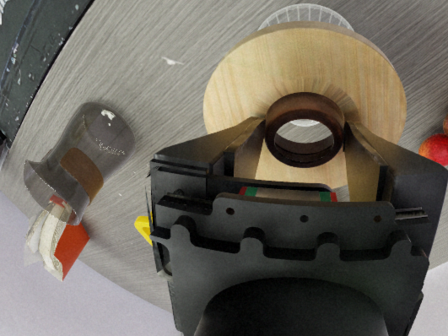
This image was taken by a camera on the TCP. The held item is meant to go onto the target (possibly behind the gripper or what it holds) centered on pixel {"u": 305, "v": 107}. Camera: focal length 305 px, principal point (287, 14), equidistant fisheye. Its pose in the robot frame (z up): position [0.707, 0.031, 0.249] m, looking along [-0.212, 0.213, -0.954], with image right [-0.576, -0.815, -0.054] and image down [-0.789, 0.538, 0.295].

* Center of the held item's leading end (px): (304, 114)
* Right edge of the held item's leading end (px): (400, 111)
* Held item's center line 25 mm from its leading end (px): (304, 140)
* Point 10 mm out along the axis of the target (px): (305, 116)
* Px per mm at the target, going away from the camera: 1.2
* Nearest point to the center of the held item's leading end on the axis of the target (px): (305, 119)
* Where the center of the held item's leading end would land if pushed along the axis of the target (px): (304, 102)

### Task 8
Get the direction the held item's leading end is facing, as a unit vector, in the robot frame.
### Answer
[-0.01, 0.00, -1.00]

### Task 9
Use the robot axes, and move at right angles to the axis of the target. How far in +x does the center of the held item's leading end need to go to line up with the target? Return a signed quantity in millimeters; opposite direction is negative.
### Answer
-3.5

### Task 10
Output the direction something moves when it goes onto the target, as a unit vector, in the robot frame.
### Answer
[0.00, 0.00, -1.00]

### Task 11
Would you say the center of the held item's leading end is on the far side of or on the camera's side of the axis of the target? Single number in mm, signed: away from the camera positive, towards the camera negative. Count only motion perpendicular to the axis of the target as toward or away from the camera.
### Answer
-4.0

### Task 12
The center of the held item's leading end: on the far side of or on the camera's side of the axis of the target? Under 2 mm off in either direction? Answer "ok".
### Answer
Camera's side

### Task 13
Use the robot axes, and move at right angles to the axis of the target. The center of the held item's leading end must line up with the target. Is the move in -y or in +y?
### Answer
+y
